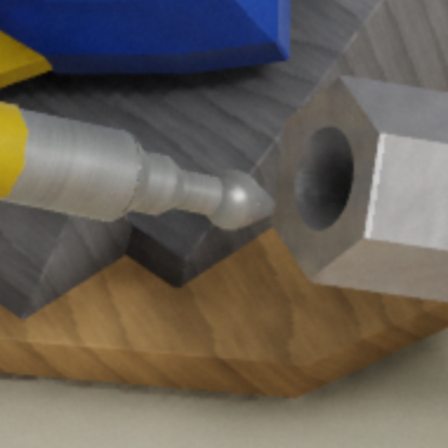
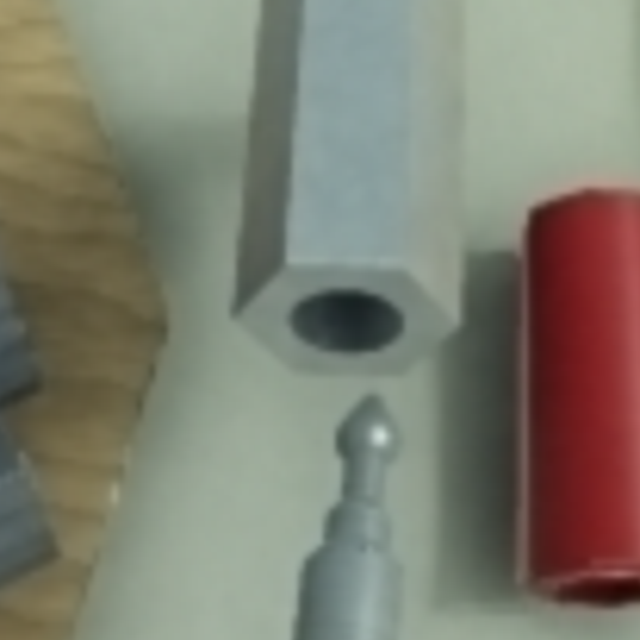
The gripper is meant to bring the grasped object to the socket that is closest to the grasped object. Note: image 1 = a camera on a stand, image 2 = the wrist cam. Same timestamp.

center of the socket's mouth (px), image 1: [324, 178]
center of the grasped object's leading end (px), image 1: [271, 208]
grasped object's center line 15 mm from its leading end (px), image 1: [139, 181]
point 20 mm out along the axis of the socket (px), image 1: [153, 152]
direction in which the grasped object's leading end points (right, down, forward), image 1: [0.81, 0.17, 0.56]
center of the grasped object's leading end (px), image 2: [373, 398]
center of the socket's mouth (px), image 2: [346, 322]
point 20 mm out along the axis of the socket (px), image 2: [336, 519]
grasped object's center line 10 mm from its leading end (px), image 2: [362, 494]
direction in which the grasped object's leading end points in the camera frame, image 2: [0.10, -0.78, 0.61]
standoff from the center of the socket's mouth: 6.2 mm
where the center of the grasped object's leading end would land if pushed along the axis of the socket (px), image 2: [375, 340]
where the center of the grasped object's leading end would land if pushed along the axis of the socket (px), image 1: [323, 215]

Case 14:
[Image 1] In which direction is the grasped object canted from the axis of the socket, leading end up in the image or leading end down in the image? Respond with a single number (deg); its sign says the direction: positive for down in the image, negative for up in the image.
3

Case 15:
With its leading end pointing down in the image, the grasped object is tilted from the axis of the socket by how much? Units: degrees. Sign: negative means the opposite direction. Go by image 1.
3

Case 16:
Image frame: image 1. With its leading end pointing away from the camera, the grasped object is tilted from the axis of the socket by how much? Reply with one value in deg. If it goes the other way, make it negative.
-2

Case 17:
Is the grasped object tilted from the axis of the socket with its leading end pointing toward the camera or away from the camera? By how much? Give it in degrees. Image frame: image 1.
2° toward

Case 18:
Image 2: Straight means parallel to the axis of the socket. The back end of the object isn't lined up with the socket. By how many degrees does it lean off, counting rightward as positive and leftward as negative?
-3°

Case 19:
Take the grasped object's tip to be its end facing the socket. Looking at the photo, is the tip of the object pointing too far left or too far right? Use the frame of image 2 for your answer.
It's pointing too far right.

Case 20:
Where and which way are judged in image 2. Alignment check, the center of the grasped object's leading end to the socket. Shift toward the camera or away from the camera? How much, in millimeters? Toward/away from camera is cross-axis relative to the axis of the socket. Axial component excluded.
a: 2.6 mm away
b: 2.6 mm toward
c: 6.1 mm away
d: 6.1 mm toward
b

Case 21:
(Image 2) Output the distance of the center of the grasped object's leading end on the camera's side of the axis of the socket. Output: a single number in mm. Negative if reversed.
-2.6
